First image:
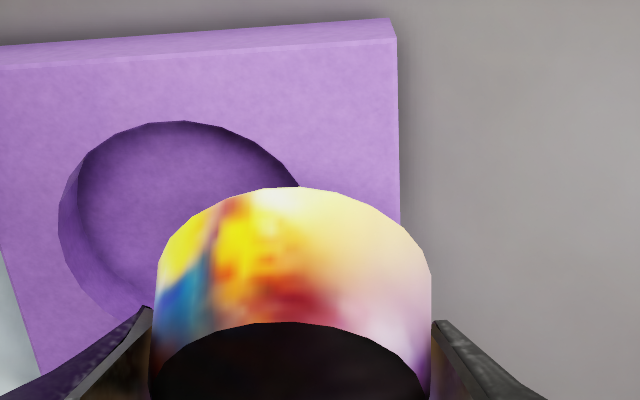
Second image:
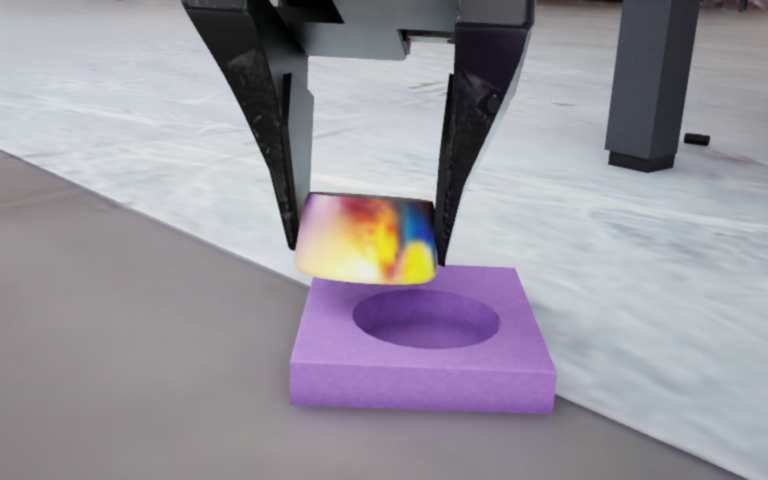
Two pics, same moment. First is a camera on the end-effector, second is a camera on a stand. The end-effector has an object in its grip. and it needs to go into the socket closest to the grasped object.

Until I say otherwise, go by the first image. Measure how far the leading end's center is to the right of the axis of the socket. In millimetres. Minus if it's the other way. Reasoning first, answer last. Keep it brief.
Leading end at (294, 282), socket at (187, 240)
Gap along the axis ≈ 15.8 mm
Pushed straight in, it lands at (296, 243)
Its miss has a component of 107.5 px to the right
Scale that way ≈ 4.43 px/mm
Offset = 107.5 / 4.43 = 24.3 mm
=> 24.3
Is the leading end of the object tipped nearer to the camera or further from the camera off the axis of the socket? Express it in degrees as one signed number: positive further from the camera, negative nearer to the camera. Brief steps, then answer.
Leading end at (294, 282)
20 mm back along its center line: (290, 362)
If it were straight, that would be at (291, 344)
The difference has a component of 19.4 px further from the camera
At about 4.28 px/mm, that's 19.4 / 4.28 = 4.5 mm
Its back end leans asin(4.5 / 20) = 13° that way, so its leading end points nearer to the camera
=> -13
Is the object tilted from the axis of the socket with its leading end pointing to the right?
No
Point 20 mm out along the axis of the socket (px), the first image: (172, 291)
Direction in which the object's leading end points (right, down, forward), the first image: [0.01, -0.66, 0.75]
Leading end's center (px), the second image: (365, 273)
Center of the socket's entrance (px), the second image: (426, 316)
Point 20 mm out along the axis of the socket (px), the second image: (429, 268)
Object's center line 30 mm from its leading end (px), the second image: (370, 196)
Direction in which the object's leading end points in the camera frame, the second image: [-0.07, 0.99, 0.09]
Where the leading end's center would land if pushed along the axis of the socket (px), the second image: (363, 311)
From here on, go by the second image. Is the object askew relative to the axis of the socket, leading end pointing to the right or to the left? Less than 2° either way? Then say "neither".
neither
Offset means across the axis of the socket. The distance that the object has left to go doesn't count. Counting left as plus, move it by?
-24.6 mm
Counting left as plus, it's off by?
24.6 mm
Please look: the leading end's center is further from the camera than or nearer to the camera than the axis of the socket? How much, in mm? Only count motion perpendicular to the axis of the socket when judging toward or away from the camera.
Further, 2.0 mm
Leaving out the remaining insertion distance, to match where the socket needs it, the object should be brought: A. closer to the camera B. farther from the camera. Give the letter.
A
